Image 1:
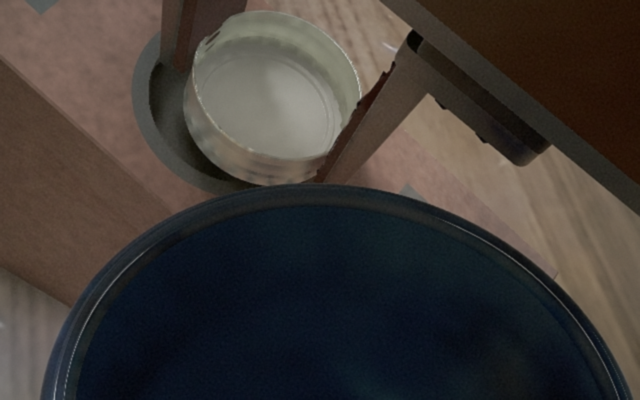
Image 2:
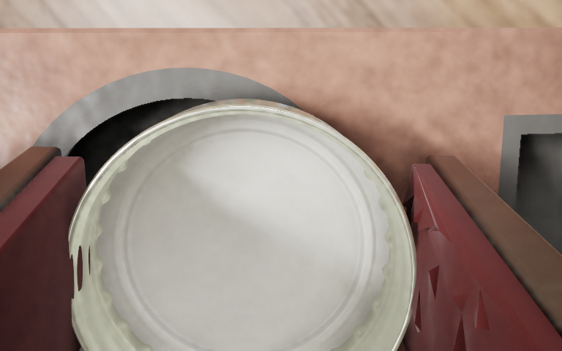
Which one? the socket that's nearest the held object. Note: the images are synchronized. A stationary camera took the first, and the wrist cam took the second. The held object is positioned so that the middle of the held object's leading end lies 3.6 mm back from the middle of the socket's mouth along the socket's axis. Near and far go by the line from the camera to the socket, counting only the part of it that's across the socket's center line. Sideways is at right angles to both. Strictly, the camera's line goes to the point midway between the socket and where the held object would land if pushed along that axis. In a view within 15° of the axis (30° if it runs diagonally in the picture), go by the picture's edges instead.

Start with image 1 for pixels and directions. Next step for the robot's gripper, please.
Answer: Swing the held object's rear end 6° right and 2° toward the camera, pivoting on its leading end. Shift the held object 7.2 mm left. Then guide it straight in.
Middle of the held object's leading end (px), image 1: (263, 114)
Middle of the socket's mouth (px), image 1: (232, 103)
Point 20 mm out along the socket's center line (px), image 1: (261, 63)
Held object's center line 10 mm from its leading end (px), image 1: (275, 91)
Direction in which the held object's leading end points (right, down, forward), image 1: [-0.31, 0.44, 0.84]
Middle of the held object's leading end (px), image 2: (244, 244)
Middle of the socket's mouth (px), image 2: (189, 246)
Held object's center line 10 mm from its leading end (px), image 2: (242, 270)
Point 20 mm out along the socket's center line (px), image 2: (191, 309)
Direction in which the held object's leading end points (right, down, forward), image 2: [-0.03, -0.20, 0.98]
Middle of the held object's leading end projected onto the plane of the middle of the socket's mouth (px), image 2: (242, 235)
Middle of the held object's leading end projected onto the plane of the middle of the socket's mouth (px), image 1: (258, 120)
